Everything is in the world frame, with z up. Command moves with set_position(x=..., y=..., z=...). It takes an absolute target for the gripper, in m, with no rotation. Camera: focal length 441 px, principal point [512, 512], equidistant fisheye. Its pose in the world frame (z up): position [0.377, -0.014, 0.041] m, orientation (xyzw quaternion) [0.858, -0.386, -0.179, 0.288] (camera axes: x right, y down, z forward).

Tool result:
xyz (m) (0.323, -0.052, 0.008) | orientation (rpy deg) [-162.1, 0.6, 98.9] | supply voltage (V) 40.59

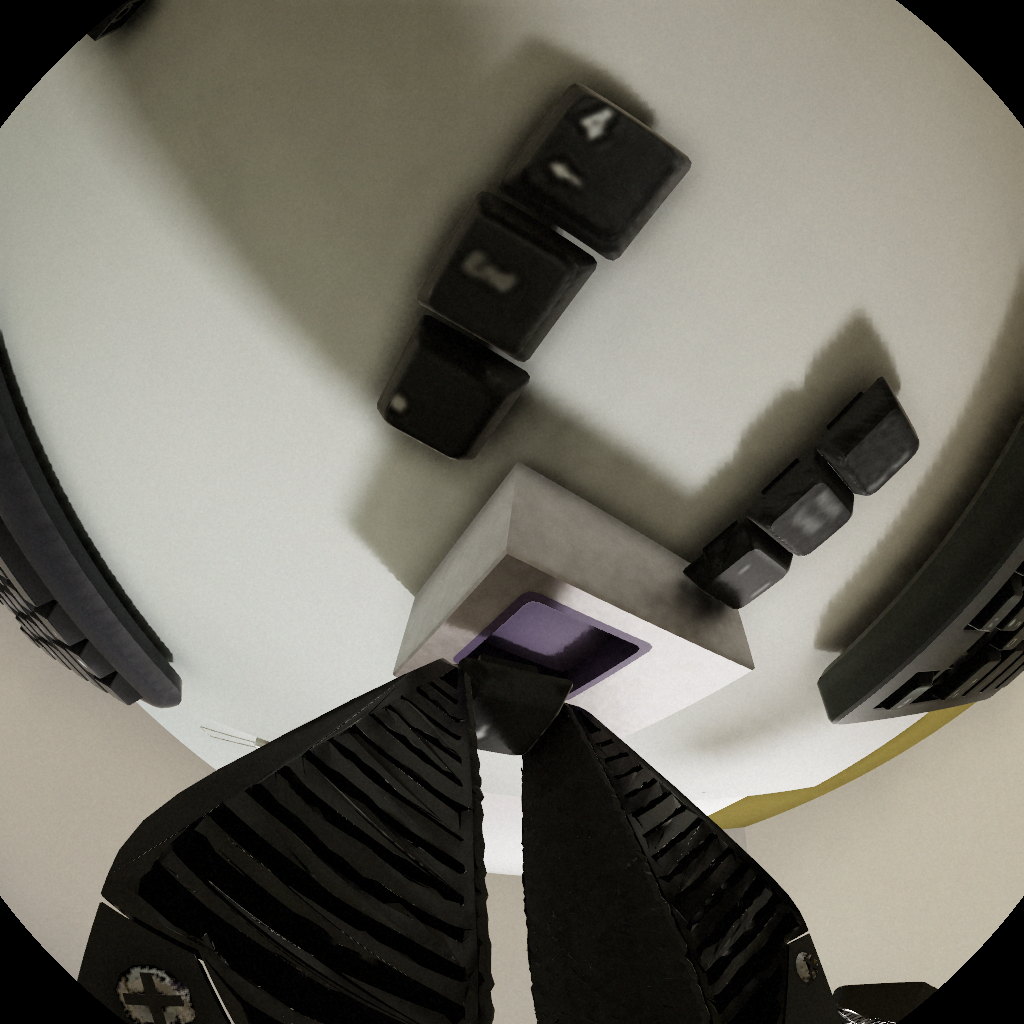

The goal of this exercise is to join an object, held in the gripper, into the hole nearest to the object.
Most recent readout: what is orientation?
[-162.1, 0.6, 98.9]
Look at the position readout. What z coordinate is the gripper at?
0.008 m
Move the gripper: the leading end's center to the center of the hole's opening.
set_position(x=0.326, y=-0.060, z=0.001)
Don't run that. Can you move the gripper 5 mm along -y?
set_position(x=0.323, y=-0.057, z=0.008)
